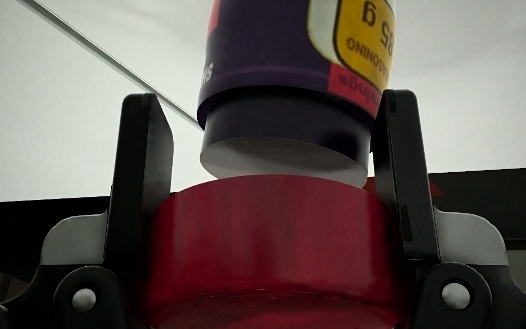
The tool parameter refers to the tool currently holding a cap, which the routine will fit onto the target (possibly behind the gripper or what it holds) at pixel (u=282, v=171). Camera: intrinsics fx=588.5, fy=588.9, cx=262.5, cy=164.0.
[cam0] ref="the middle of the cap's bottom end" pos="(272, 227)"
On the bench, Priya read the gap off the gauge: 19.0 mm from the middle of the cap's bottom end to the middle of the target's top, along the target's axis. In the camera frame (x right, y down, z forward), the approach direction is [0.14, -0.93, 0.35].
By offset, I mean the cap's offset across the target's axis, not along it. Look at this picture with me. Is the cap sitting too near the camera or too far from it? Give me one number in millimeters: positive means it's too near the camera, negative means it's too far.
+17.4 mm
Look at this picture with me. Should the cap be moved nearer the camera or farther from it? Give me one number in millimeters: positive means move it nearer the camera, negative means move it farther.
-17.4 mm
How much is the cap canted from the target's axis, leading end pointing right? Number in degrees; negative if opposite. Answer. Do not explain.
-8
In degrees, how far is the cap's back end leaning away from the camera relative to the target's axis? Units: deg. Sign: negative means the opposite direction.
-7
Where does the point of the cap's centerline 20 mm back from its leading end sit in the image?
(272, 322)
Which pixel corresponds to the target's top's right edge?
(366, 183)
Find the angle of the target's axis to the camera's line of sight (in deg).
70°
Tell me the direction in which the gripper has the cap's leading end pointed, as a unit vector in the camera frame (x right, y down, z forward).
[0.00, -0.88, 0.47]
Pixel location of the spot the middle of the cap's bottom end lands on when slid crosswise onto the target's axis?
(272, 246)
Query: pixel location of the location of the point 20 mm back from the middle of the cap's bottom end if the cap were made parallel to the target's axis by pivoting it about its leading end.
(259, 324)
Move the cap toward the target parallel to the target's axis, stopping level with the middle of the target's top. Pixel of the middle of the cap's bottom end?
(283, 145)
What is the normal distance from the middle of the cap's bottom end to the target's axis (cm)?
1.74 cm
